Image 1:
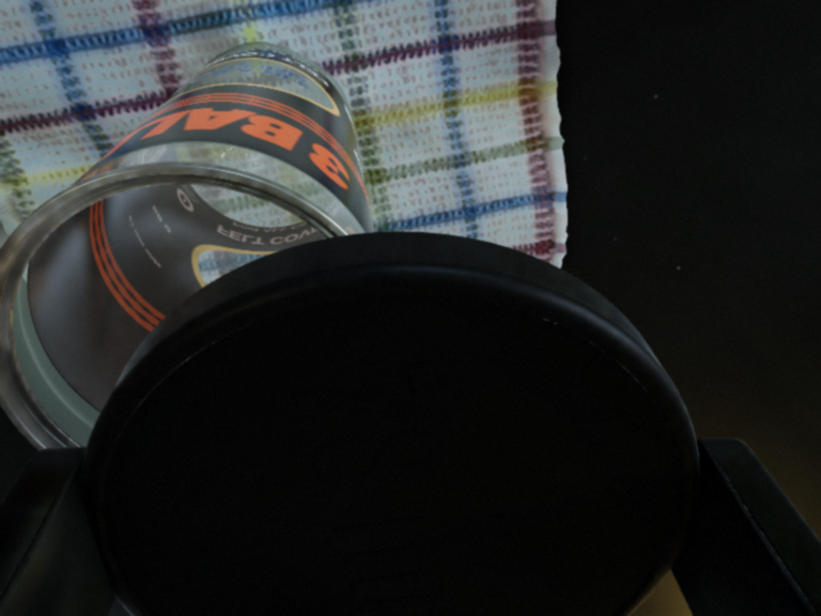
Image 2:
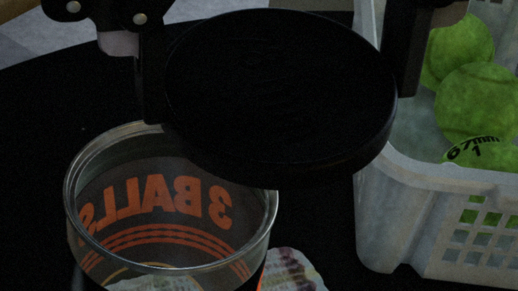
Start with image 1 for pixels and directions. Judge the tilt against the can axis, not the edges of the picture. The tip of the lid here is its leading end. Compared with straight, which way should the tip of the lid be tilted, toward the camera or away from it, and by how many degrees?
Away from the camera, 3°
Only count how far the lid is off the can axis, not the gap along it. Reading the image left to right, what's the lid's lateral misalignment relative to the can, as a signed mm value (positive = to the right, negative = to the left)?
+32.2 mm
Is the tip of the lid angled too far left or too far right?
Too far right
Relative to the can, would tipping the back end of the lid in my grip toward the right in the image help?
Yes
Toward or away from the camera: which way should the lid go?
Away from the camera
